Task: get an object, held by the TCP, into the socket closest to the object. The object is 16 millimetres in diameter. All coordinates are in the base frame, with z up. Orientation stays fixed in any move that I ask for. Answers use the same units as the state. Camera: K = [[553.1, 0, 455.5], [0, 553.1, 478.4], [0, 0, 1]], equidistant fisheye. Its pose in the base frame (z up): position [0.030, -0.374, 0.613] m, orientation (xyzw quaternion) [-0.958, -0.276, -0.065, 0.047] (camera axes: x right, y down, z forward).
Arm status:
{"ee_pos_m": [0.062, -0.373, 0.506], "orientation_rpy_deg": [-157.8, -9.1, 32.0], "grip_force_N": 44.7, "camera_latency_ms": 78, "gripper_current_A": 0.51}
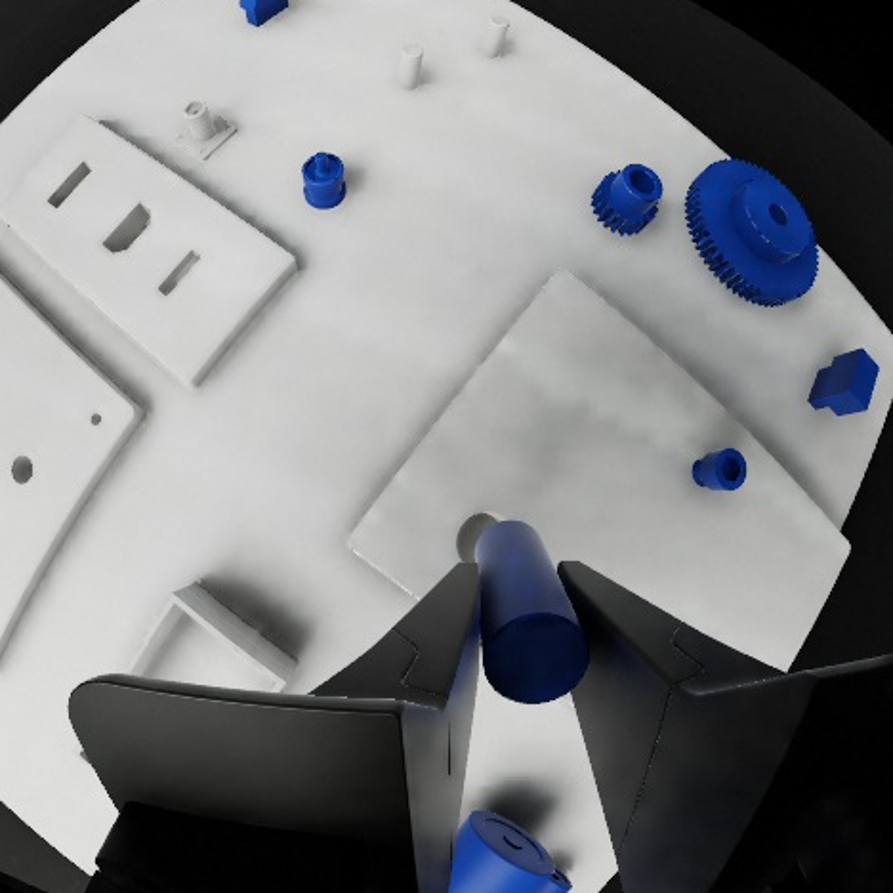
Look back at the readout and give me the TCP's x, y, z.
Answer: [0.062, -0.373, 0.506]
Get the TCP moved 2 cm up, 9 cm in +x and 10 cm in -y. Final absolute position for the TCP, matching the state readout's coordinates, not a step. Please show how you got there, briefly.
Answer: Now at [0.062, -0.373, 0.506]
Move by [0.090, -0.100, 0.020]
x: 0.062 + 0.090 = 0.152
y: -0.373 - 0.100 = -0.473
z: 0.506 + 0.020 = 0.526
=> [0.152, -0.473, 0.526]
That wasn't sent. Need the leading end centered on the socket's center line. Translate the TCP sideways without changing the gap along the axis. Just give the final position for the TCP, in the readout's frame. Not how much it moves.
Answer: [0.062, -0.372, 0.506]
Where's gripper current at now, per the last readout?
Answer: 0.51 A
